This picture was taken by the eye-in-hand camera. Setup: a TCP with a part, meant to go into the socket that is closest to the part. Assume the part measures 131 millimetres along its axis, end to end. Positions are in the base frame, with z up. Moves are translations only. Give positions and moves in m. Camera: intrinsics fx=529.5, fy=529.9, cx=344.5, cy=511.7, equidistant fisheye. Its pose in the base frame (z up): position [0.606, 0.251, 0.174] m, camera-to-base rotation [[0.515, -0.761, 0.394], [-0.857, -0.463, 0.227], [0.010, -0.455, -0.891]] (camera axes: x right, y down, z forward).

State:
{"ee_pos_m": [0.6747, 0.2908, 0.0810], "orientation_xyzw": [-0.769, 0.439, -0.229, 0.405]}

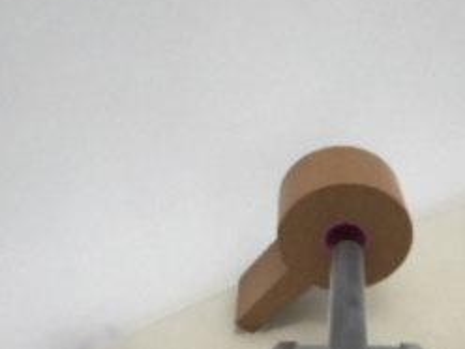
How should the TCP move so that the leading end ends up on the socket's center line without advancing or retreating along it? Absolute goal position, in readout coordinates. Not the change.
[0.6746, 0.2909, 0.0812]
